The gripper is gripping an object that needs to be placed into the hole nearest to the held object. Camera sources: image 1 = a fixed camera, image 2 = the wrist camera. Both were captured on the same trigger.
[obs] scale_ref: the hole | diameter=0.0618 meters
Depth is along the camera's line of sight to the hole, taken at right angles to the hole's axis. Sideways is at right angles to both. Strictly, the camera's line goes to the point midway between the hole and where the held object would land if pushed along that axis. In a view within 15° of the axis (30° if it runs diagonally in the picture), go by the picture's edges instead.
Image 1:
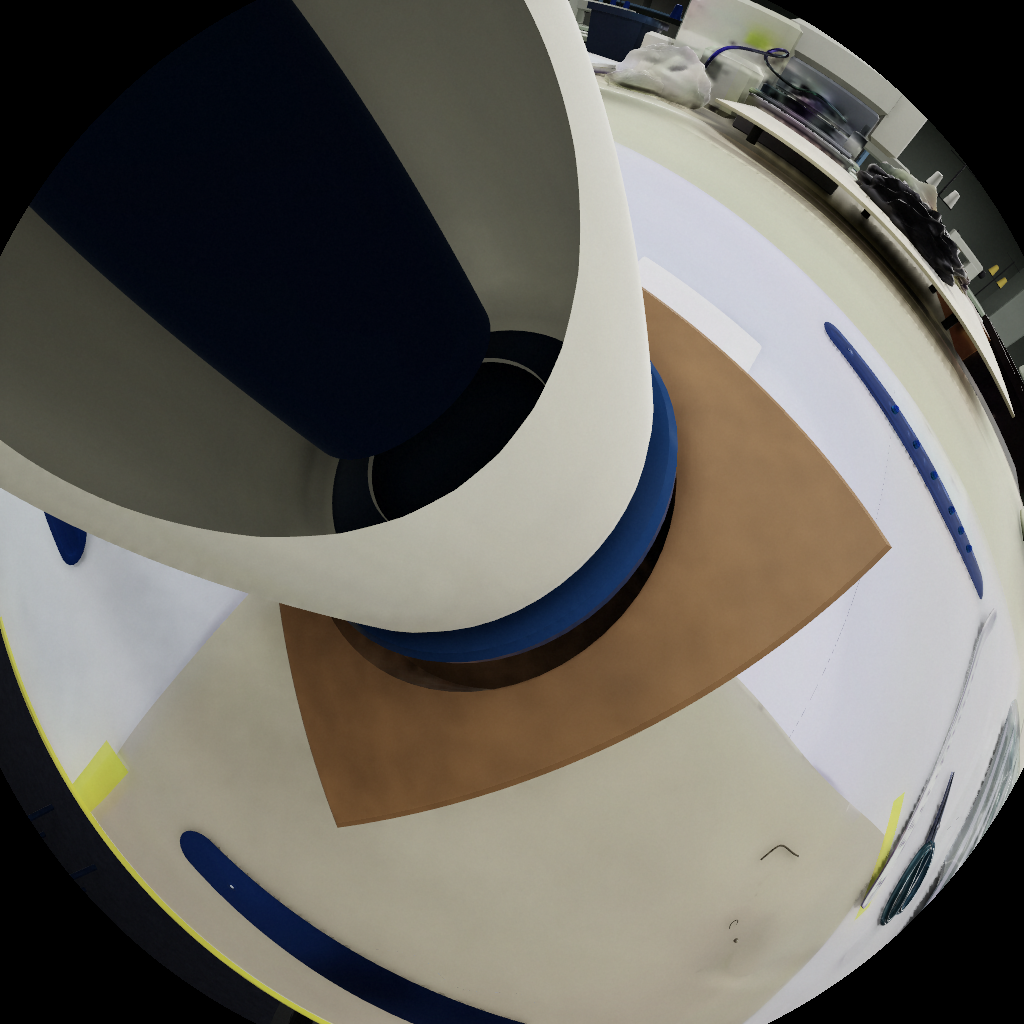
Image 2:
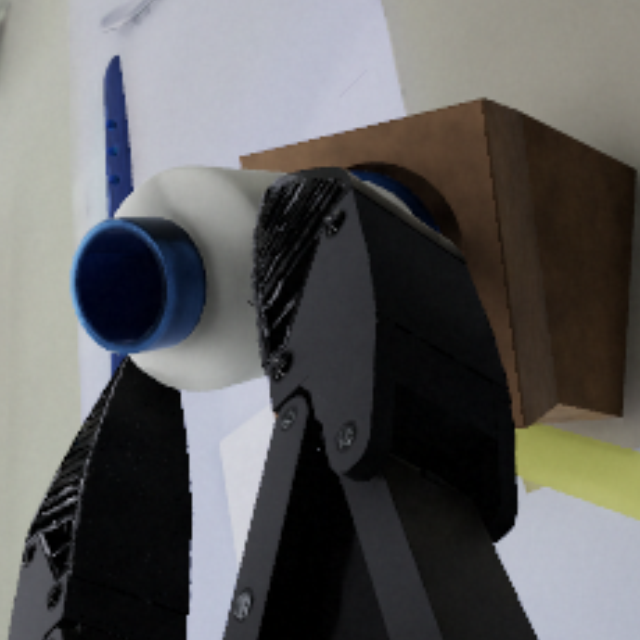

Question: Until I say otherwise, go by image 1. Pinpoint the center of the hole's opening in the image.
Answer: [460, 475]
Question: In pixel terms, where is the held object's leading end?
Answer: [467, 454]
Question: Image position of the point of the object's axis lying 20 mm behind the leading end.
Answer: [390, 364]
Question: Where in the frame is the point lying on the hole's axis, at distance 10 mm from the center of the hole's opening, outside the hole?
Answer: [427, 441]
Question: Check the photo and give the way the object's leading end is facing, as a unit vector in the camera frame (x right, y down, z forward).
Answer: [0.33, 0.38, 0.86]
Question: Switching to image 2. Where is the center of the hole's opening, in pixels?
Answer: [371, 259]
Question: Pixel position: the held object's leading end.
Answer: [360, 263]
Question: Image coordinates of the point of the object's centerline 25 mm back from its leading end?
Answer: [321, 267]
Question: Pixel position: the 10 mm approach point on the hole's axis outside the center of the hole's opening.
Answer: [357, 261]
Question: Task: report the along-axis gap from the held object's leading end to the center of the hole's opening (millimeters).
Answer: 2.7
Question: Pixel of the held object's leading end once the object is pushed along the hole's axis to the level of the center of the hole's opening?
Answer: [363, 262]
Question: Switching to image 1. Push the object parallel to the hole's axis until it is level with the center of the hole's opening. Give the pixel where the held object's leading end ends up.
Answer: [475, 463]
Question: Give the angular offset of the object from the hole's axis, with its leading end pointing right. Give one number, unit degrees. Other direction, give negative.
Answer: 0
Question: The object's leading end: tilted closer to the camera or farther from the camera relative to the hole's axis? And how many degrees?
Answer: 0 degrees
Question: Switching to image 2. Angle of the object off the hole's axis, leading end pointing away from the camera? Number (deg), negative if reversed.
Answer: 0
